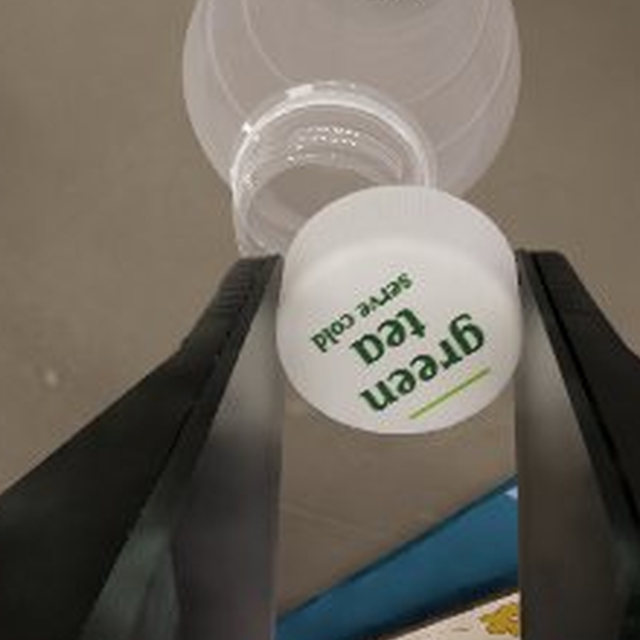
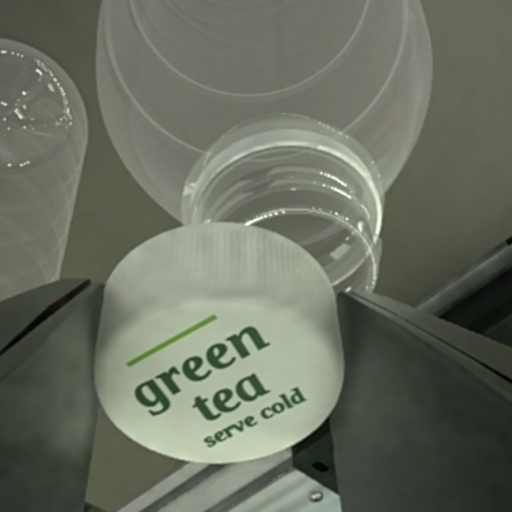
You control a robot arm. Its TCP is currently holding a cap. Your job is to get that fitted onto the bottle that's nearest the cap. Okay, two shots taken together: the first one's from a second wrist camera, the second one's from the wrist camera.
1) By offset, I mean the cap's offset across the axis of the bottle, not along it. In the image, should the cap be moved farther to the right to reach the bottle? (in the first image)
No
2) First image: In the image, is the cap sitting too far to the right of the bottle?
Yes
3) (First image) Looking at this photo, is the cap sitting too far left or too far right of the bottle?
It's sitting too far right.
